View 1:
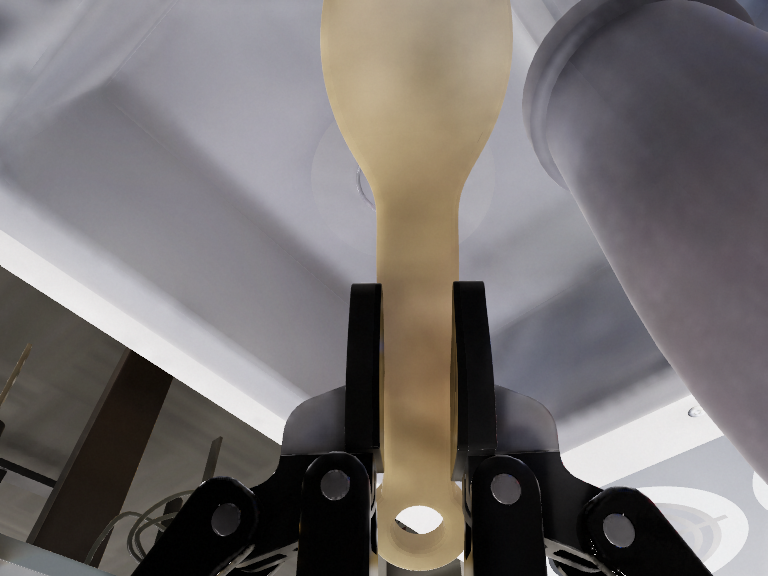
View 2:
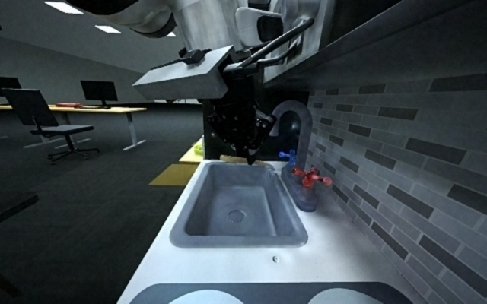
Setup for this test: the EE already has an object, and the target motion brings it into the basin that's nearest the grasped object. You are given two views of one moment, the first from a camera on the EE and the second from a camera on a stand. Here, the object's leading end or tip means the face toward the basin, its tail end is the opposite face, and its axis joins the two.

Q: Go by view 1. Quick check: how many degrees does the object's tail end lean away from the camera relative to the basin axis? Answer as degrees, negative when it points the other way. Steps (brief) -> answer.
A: If it were straight, the object would be seen about 36° from end-on
It's seen about 15° from end-on
Its tail end leans 36 - 15 = 21° towards the camera, so its leading end points away from the camera
Answer: -21
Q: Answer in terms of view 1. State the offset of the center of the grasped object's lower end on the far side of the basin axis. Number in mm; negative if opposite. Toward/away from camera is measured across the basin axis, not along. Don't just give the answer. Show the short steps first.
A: View 1: leading end at [414, 277], basin at [406, 256]
View 2: leading end at [248, 162], basin at [239, 187]
Let g be the gap along the axis, d the offset away from view 1's camera, and s the offset to the right in view 1
s ≈ 2.0 mm
In view 1 it looks 5.1 mm out along the axis: 0.56 g + 0.83 d - 0.01 s = 5.1
In view 2 it looks 50.0 mm out along the axis: 0.84 g - 0.45 d - 0.32 s = 50.0
Solving: g = 46.7 mm, d = -25.3 mm
Answer: -25.3
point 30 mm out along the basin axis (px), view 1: [409, 314]
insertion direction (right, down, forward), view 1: [0.00, -0.61, 0.80]
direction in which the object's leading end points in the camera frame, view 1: [0.03, -0.28, 0.96]
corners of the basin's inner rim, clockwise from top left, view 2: [210, 163], [267, 164], [298, 236], [179, 236]
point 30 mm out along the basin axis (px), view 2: [239, 174]
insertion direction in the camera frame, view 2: [-0.04, 0.94, 0.34]
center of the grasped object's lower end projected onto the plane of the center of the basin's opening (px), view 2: [247, 182]
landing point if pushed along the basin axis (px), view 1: [408, 186]
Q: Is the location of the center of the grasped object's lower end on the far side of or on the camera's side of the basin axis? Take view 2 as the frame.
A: far side
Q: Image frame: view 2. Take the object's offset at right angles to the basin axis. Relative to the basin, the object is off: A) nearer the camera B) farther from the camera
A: B
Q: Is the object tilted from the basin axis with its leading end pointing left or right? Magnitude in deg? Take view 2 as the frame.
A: 11 degrees left
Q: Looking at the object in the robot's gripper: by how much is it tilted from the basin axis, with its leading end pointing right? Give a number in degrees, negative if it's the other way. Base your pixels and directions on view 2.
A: -11
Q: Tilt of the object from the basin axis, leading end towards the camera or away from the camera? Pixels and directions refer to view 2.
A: towards
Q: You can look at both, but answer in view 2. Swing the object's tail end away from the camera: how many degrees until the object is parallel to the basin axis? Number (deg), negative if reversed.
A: -18
